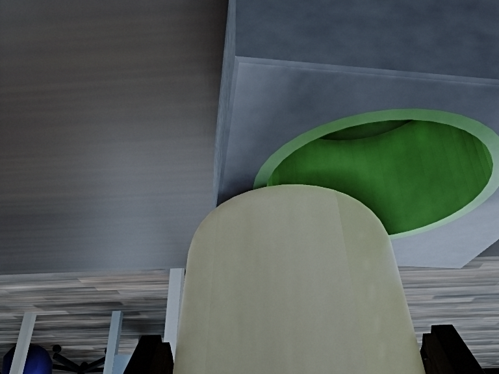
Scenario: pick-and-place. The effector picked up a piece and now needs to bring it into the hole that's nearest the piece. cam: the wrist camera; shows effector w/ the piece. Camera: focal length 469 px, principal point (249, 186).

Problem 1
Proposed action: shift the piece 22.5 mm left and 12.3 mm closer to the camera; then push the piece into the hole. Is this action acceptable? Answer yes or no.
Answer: No. That move goes the wrong way. Swing the piece's back end 13 degrees farther from the camera, pivoting on its leading end. Shift the piece 22.5 mm right and 12.3 mm closer to the camera. Then slide it straight in.
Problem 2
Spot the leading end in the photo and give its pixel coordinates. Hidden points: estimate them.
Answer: (288, 250)
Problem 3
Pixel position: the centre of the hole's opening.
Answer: (374, 190)
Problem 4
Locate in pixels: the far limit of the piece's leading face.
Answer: (299, 301)
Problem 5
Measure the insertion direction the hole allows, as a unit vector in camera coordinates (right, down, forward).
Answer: [-0.01, -0.85, 0.53]
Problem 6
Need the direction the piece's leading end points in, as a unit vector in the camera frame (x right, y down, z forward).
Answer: [0.01, -0.70, 0.72]
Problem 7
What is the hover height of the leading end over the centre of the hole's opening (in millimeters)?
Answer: 7.9 mm
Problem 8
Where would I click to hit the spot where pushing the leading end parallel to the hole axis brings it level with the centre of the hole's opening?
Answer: (286, 223)
